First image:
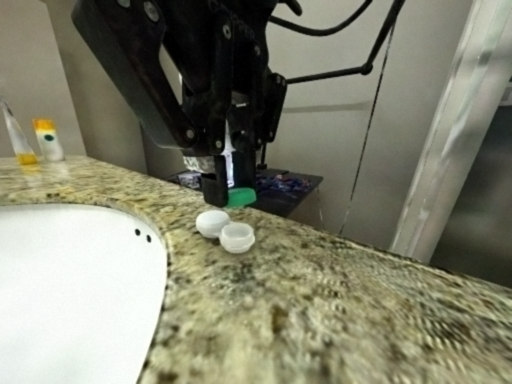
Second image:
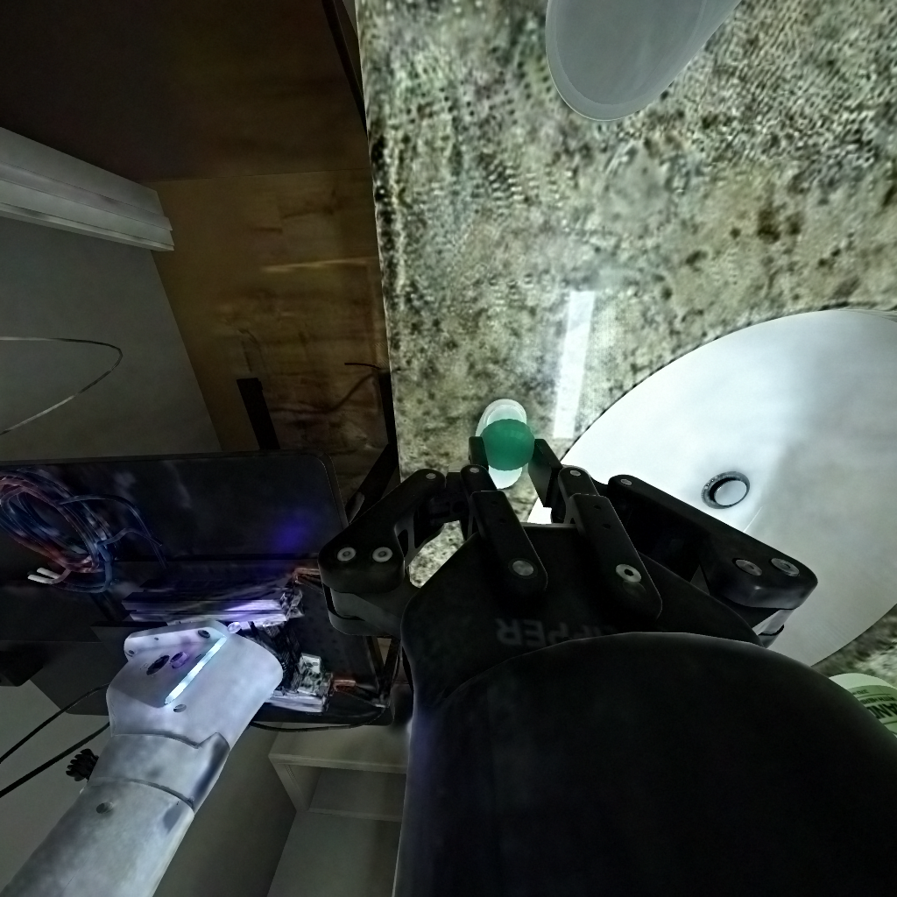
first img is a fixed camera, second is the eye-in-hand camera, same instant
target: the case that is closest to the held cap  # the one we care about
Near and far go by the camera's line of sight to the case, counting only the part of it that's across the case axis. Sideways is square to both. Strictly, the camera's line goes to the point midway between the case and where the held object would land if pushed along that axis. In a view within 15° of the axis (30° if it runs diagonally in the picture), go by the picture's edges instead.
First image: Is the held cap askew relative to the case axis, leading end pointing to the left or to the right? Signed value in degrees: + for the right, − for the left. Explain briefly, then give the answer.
Leading end at (237, 202)
10 mm back along its center line: (235, 190)
If it were straight, that would be at (237, 190)
The difference has a component of 2.1 px to the left
At about 1.25 px/mm, that's 2.1 / 1.25 = 1.7 mm
Its back end leans asin(1.7 / 10) = 10° that way, so its leading end points to the right
=> 10
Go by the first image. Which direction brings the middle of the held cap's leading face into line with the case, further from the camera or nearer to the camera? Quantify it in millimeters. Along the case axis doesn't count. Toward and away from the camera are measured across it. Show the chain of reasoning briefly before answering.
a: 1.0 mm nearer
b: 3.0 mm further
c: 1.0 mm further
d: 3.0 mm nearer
The first image: leading end at (237, 202), case at (237, 230)
The second image: leading end at (506, 442), case at (505, 424)
Let g be the gap along the axis, d the offset away from the first image's camera, and s the offset to the right in the first image
s ≈ -0.5 mm
In the first image it looks 22.1 mm out along the axis: 0.86 g + 0.51 d = 22.1
In the second image it looks -2.7 mm across the axis (right is positive): -0.94 d - 0.33 s = -2.7
Solving: g = 23.9 mm, d = 3.0 mm
=> d
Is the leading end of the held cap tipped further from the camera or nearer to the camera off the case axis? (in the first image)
Nearer
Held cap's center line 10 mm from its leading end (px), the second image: (507, 452)
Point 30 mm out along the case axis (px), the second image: (511, 442)
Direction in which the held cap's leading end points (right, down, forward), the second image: [0.08, -0.60, 0.79]
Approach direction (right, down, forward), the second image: [0.07, -0.40, 0.92]
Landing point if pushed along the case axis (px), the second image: (502, 428)
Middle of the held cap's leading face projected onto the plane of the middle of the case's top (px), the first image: (237, 228)
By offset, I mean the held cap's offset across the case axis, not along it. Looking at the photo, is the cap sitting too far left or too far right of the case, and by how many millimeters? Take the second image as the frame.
Too far left, 2.6 mm
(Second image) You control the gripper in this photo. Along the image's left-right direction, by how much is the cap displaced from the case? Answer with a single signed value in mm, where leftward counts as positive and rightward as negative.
+2.6 mm
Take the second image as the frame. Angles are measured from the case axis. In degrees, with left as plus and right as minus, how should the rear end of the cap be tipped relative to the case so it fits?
-6°
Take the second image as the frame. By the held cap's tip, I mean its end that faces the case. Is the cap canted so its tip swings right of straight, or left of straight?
Right
